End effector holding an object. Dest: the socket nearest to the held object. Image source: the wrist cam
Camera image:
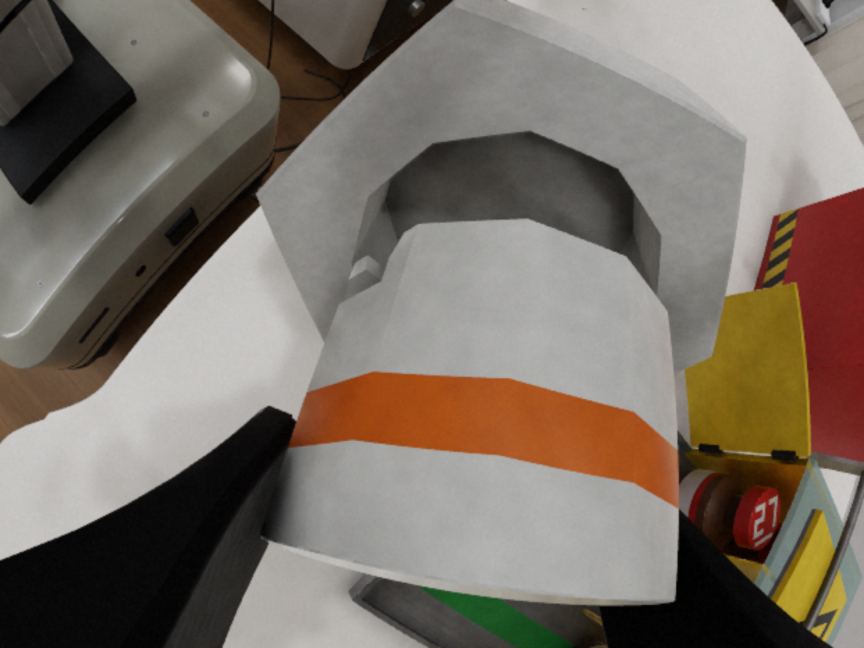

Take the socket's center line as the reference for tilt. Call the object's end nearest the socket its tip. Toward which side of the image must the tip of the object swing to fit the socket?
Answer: Left
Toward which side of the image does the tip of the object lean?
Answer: Right
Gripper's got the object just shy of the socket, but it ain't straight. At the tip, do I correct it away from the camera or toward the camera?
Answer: Away
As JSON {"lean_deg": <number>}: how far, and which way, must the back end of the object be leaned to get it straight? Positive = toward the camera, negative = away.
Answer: {"lean_deg": 13}
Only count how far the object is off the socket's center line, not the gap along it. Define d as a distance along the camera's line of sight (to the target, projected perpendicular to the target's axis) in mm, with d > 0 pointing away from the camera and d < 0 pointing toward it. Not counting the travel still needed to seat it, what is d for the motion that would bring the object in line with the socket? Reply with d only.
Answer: -5.3
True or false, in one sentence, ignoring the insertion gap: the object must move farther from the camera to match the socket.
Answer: False, it must not move farther from the camera.
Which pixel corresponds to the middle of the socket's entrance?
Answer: (506, 283)
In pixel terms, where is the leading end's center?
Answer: (503, 335)
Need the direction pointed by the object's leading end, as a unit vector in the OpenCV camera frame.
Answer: [0.17, -0.77, 0.61]
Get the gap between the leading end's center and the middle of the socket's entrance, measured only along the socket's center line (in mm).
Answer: 10.0
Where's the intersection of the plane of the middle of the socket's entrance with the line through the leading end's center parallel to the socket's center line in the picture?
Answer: (505, 303)
